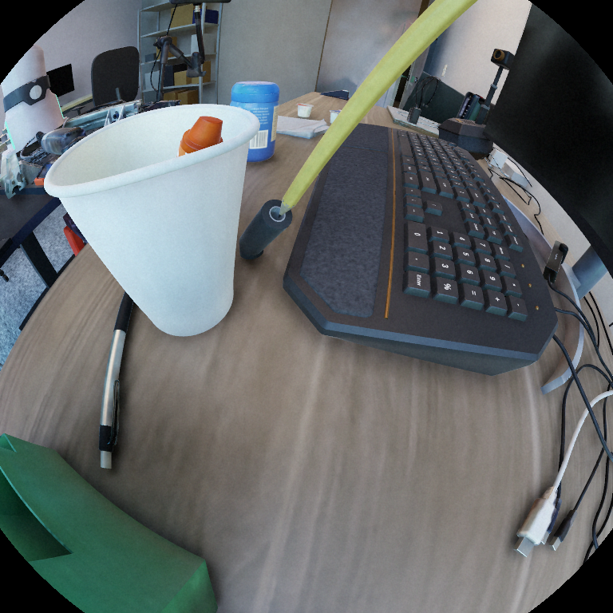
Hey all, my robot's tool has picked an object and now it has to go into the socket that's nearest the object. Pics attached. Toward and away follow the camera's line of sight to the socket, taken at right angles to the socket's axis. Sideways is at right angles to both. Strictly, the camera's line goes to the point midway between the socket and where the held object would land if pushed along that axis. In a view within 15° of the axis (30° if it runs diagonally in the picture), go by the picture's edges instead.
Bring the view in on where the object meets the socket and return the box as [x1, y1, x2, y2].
[230, 160, 330, 260]
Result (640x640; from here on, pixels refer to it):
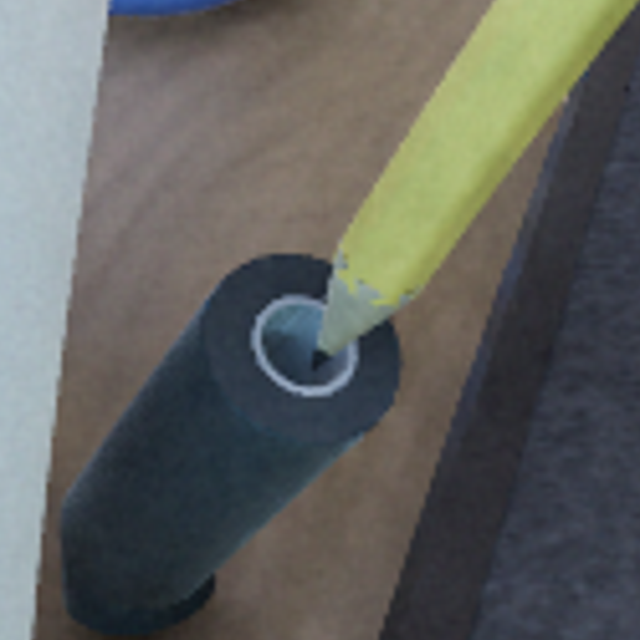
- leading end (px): (313, 367)
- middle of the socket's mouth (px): (305, 345)
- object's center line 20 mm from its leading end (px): (398, 239)
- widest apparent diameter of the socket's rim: 94 px
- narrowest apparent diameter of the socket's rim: 77 px
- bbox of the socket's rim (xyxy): [261, 303, 348, 388]
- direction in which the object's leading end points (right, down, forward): [-0.41, 0.21, 0.89]
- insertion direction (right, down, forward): [-0.47, 0.11, 0.88]
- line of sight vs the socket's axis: 34°
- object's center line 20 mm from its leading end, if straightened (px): (413, 265)
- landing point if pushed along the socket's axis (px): (309, 372)
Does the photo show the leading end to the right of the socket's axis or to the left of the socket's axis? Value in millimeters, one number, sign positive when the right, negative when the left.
+1.9
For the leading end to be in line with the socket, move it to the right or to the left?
left
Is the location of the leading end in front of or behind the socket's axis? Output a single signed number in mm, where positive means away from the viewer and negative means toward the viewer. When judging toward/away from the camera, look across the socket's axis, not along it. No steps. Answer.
-1.8
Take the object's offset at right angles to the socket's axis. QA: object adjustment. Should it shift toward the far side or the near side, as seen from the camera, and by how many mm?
Far side, 1.8 mm
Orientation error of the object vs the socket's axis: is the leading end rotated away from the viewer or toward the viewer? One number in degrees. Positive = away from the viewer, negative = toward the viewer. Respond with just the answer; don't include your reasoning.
-3
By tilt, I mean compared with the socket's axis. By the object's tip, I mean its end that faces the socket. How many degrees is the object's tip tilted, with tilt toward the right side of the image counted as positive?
6°
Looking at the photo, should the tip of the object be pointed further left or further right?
It should be pointed further left.
